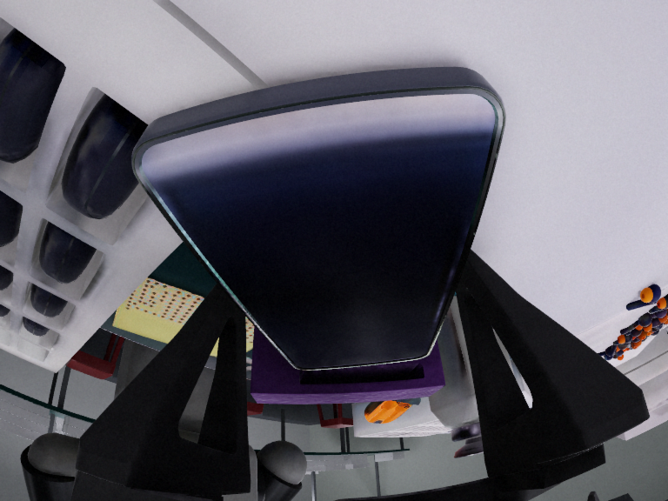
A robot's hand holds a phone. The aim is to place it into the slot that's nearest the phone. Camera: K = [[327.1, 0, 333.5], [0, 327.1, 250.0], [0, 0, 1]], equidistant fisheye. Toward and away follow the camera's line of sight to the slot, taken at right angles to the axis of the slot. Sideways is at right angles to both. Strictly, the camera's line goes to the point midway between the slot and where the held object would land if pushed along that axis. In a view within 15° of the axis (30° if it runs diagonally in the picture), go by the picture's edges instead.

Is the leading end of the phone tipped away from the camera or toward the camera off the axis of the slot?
Away
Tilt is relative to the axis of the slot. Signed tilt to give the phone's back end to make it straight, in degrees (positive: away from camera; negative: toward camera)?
+8°
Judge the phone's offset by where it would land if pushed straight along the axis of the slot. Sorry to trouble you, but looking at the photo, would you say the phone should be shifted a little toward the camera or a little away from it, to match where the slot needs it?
toward
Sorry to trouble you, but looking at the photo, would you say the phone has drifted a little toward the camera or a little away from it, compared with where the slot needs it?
away
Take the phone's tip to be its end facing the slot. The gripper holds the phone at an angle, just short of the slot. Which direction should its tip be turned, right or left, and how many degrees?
Left, 10 degrees
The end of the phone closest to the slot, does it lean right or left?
It leans right.
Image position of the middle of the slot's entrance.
(363, 374)
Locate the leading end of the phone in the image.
(362, 359)
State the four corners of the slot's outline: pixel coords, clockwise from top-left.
(299, 367), (422, 362), (424, 378), (299, 384)
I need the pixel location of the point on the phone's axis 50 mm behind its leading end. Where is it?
(355, 328)
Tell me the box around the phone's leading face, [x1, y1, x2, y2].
[303, 346, 421, 370]
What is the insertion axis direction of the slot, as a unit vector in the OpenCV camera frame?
[-0.08, 0.61, 0.79]
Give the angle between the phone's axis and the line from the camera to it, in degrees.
16°
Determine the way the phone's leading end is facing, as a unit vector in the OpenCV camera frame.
[0.14, 0.57, 0.81]
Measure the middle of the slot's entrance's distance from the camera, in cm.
21.1 cm
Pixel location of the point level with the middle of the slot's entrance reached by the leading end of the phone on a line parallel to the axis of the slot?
(358, 367)
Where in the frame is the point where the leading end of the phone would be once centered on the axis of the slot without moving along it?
(368, 366)
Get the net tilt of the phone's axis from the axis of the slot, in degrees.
13°
